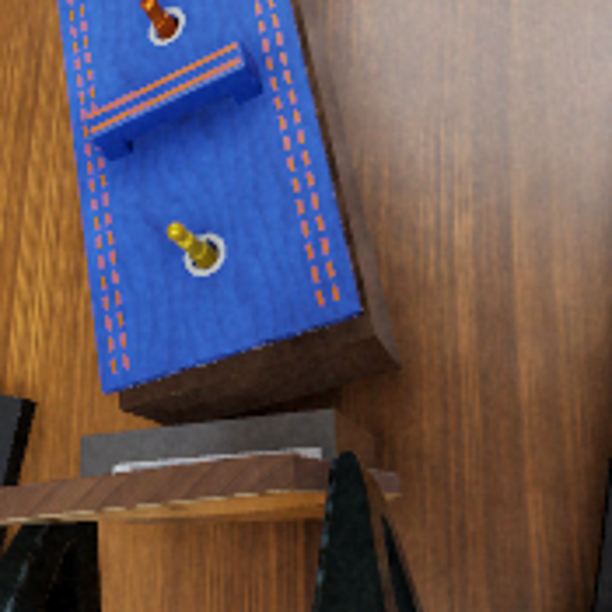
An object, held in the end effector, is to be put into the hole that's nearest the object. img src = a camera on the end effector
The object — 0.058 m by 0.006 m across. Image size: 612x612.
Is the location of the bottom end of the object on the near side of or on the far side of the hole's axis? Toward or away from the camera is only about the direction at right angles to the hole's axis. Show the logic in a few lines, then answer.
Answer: Leading end at (302, 496), hole at (210, 471)
Gap along the axis ≈ 2.3 mm
Pushed straight in, it lands at (304, 496)
Its miss has a component of 97.6 px to the near side
Scale that way ≈ 3.01 px/mm
Offset = 97.6 / 3.01 = 32.4 mm
Answer: near side
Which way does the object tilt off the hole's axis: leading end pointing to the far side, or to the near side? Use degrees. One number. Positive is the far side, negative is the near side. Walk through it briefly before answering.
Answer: If it were straight, the object would be seen about 19° from end-on
It's seen about 17° from end-on
Its tail end leans 19 - 17 = 2° to the near side, so its leading end points to the far side
Answer: 2
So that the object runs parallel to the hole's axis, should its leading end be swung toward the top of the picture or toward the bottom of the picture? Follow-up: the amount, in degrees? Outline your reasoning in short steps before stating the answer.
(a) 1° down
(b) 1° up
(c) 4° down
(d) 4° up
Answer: Leading end at (302, 496)
50 mm back along its center line: (237, 494)
If it were straight, that would be at (233, 478)
The difference has a component of 14.4 px toward the bottom of the picture
At about 4.44 px/mm, that's 14.4 / 4.44 = 3.2 mm
Its tail end leans asin(3.2 / 50) = 4° that way, so its leading end points toward the top of the picture
Answer: c
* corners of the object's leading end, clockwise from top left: (219, 494), (391, 475), (394, 497), (220, 514)
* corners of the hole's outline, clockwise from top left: (129, 466), (299, 451), (300, 477), (129, 489)
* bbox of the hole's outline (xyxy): [129, 451, 300, 489]
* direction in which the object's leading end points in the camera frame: [0.38, 0.12, 0.92]
